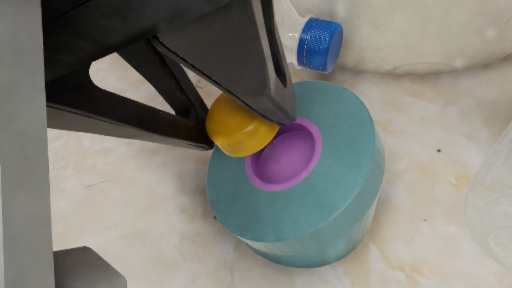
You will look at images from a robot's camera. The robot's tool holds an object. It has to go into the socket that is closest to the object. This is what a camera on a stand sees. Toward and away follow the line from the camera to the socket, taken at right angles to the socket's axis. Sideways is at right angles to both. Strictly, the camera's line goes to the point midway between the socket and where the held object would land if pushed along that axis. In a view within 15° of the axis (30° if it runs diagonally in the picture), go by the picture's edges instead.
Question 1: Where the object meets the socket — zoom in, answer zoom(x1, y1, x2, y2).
zoom(180, 60, 320, 200)
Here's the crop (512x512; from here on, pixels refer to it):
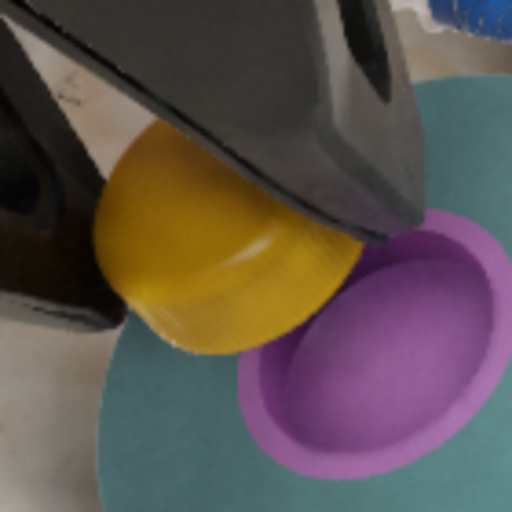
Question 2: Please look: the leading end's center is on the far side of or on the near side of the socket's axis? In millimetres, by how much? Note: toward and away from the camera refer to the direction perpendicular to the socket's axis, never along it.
Far side, 3.9 mm
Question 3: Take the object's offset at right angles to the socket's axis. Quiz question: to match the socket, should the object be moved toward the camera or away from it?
Toward it
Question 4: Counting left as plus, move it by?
-2.6 mm
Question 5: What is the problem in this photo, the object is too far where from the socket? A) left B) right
A
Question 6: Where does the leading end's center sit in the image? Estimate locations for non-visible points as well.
(253, 237)
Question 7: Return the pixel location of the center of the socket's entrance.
(372, 337)
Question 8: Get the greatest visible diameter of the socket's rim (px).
261 px
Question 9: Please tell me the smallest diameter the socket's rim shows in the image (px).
195 px
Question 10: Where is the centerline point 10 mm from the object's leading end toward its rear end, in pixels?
(206, 185)
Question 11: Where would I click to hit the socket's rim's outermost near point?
(441, 415)
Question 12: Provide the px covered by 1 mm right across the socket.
8.5
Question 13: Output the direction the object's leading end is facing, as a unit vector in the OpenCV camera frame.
[0.49, 0.51, 0.71]
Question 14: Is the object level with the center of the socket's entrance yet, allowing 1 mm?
No
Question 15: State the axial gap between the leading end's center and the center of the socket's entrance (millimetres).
20.8 mm
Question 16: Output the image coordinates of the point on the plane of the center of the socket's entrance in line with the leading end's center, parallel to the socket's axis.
(339, 333)
